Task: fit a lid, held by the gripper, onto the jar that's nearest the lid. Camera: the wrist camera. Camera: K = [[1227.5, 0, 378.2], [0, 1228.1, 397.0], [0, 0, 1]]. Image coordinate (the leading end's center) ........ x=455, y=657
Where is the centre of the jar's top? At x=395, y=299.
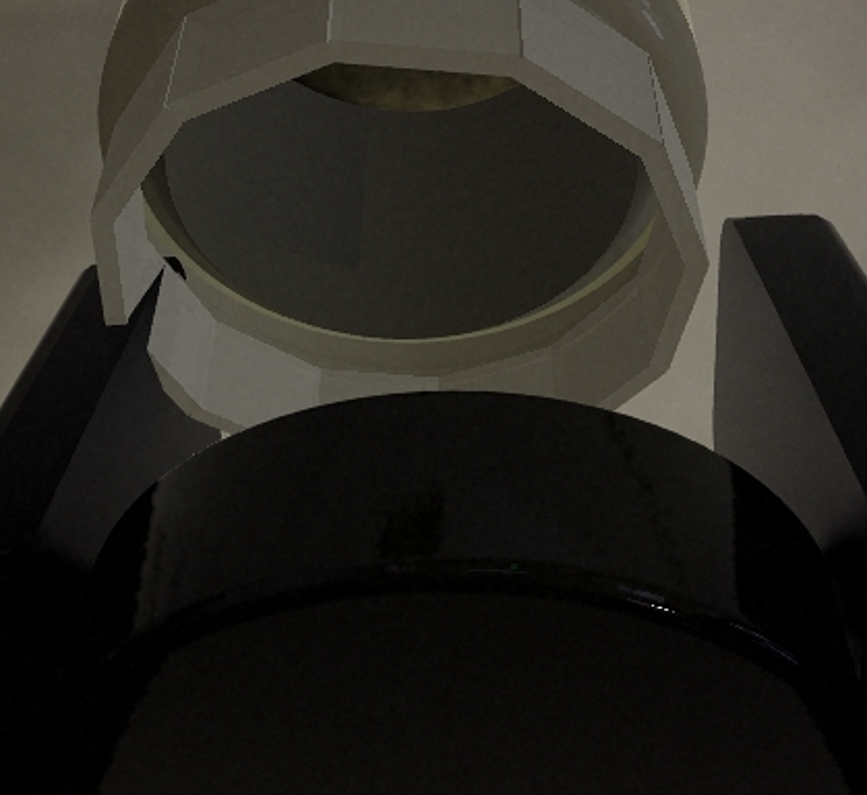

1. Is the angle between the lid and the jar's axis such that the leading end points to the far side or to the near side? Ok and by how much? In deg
Far side, 8 deg
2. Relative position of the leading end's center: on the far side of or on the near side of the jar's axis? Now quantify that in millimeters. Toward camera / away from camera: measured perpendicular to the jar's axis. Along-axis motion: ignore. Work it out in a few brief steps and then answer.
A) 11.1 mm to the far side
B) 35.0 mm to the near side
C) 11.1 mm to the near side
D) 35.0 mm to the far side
Leading end at x=455, y=657, jar at x=395, y=299
Gap along the axis ≈ 19.2 mm
Pushed straight on, it lands at x=454, y=409
Its miss has a component of 109.6 px to the far side
Scale that way ≈ 9.83 px/mm
Offset = 109.6 / 9.83 = 11.1 mm
So: A
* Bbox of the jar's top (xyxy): [91, 42, 704, 473]
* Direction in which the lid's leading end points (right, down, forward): [0.05, -0.68, 0.73]
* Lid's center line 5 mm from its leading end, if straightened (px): x=455, y=735
